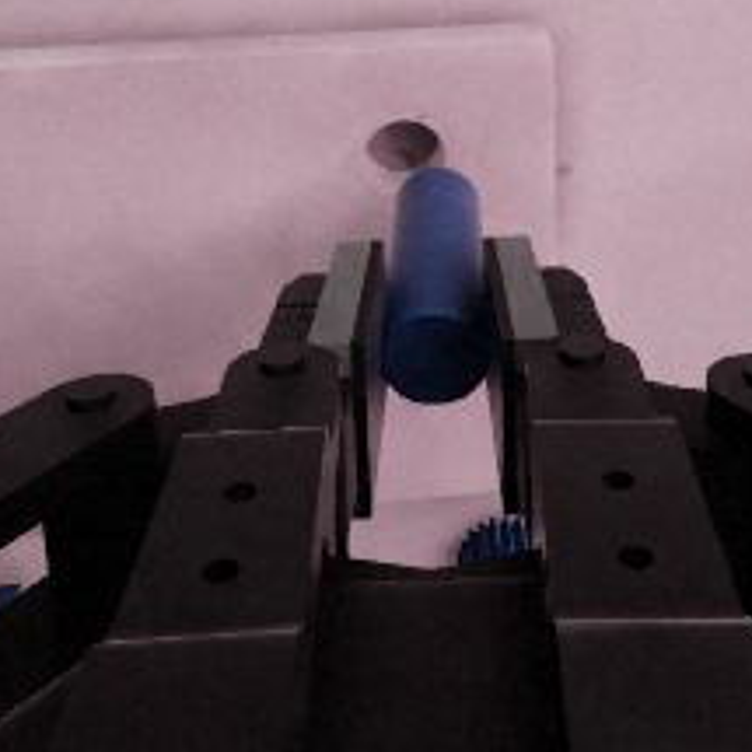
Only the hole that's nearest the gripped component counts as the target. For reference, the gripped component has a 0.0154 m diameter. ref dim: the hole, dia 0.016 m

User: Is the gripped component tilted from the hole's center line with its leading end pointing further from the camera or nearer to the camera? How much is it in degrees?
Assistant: 1° nearer
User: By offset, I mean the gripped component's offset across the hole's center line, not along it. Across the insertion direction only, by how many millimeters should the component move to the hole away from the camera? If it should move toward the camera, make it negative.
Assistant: -1 mm
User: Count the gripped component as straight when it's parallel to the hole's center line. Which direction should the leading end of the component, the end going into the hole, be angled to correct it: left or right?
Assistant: left
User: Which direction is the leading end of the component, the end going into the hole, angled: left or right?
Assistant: right
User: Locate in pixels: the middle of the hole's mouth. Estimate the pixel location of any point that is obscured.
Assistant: (404, 159)
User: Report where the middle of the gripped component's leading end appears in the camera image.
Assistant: (437, 205)
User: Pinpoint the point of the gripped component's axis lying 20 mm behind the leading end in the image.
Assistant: (436, 258)
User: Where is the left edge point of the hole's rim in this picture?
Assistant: (364, 166)
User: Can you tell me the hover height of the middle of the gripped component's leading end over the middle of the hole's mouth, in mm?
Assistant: 23
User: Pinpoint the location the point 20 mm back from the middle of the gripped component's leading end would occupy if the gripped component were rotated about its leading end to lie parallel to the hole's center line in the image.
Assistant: (447, 254)
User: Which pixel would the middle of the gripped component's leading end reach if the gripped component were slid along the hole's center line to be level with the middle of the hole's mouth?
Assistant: (428, 160)
